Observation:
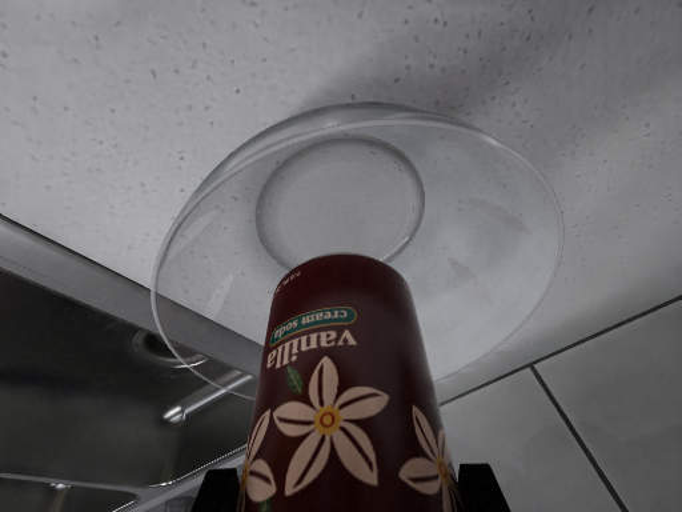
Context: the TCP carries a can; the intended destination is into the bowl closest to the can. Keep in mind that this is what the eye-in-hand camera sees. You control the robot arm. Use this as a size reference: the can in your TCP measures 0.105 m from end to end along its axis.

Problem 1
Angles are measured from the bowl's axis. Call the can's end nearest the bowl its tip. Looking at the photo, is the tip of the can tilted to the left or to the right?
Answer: To the right.
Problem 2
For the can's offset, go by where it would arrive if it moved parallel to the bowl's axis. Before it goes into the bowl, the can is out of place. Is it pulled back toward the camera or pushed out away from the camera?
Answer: Pulled back
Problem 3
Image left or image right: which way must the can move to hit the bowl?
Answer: Image right
